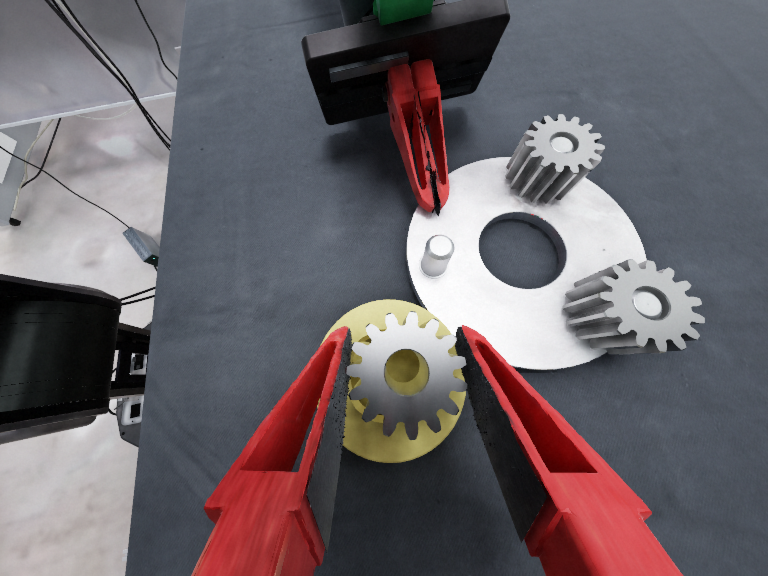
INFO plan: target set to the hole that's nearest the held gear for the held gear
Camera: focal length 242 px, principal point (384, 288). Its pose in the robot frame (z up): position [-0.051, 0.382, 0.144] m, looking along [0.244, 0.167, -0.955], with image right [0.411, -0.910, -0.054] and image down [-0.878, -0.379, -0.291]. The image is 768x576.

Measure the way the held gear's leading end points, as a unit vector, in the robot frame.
[0.06, 0.06, -1.00]
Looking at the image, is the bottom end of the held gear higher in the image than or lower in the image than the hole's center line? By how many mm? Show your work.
Leading end at (402, 364), hole at (388, 373)
Gap along the axis ≈ 9.2 mm
Pushed straight in, it lands at (402, 364)
Its miss has a component of 9.4 px up in the image
Scale that way ≈ 2.19 px/mm
Offset = 9.4 / 2.19 = 4.3 mm
Answer: higher, 4.3 mm
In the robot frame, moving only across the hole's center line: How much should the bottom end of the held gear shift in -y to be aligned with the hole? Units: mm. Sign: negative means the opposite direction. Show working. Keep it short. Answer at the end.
Move right ≈ -6.7 mm, along [0.41, -0.91, 0.00]
Move down in the image ≈ 4.3 mm, along [-0.91, -0.41, 0.00]
y: -6.7 × -0.91 + 4.3 × -0.41 = 4.3 mm
Answer: -4.3
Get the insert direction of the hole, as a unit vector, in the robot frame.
[0.00, 0.00, -1.00]
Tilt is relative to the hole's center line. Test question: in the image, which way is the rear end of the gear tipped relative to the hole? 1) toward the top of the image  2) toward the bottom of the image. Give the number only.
2
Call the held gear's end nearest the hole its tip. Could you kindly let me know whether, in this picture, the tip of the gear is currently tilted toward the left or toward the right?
The tip is tilted toward the left.
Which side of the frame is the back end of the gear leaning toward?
Right
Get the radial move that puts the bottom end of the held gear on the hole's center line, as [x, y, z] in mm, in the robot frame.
[-6.7, 4.4, 0.0]
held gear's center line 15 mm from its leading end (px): (404, 368)
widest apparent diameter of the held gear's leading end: 99 px
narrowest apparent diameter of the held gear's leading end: 94 px
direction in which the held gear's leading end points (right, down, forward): [0.02, 0.21, 0.98]
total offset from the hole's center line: 8.0 mm
